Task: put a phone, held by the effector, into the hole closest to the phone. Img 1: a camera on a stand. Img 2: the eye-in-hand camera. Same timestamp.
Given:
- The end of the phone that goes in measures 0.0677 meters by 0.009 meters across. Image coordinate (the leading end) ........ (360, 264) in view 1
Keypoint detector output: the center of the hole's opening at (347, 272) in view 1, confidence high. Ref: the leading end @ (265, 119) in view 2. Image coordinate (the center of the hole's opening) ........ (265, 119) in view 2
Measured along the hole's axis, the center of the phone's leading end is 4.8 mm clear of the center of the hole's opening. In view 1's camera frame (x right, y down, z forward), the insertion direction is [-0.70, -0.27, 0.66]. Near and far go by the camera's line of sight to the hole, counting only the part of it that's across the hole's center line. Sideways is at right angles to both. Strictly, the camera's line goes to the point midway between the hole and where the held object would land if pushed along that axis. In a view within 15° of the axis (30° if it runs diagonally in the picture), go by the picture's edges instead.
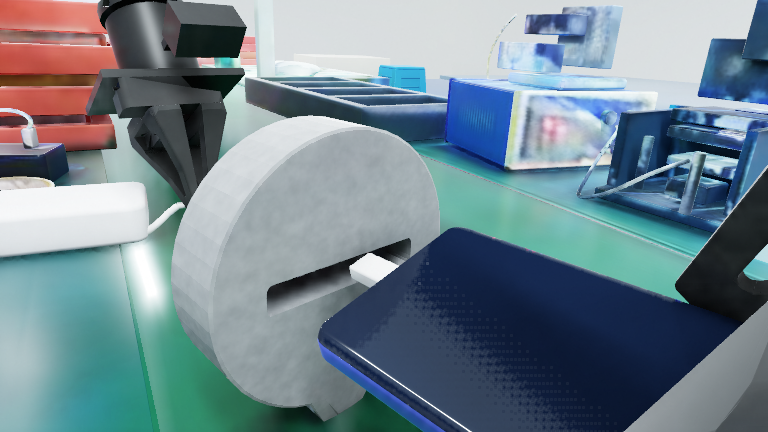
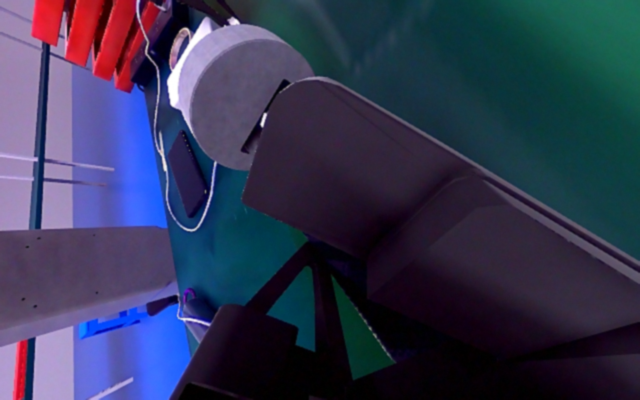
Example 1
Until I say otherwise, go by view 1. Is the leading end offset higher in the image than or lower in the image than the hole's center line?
Higher
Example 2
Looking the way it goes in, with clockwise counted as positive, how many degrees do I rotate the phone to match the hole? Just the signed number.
+15
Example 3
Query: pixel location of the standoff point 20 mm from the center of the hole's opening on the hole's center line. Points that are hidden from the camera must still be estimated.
(384, 292)
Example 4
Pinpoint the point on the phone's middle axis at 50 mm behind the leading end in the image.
(471, 319)
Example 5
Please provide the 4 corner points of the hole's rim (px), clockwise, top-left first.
(266, 287), (411, 236), (409, 261), (267, 318)
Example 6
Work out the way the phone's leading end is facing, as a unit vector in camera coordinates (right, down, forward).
[-0.71, -0.26, 0.66]
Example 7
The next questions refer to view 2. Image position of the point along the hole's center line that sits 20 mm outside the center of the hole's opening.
(277, 133)
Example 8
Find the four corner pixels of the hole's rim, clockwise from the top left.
(284, 77), (293, 85), (250, 154), (239, 151)
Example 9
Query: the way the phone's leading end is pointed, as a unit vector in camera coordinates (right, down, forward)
[-0.57, -0.70, 0.43]
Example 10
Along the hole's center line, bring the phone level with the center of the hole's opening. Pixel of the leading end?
(262, 115)
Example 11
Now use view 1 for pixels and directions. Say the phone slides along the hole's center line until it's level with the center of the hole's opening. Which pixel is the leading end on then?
(351, 260)
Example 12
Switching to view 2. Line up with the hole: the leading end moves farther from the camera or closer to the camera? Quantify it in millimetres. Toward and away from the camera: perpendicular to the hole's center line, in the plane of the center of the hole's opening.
Farther, 4.9 mm
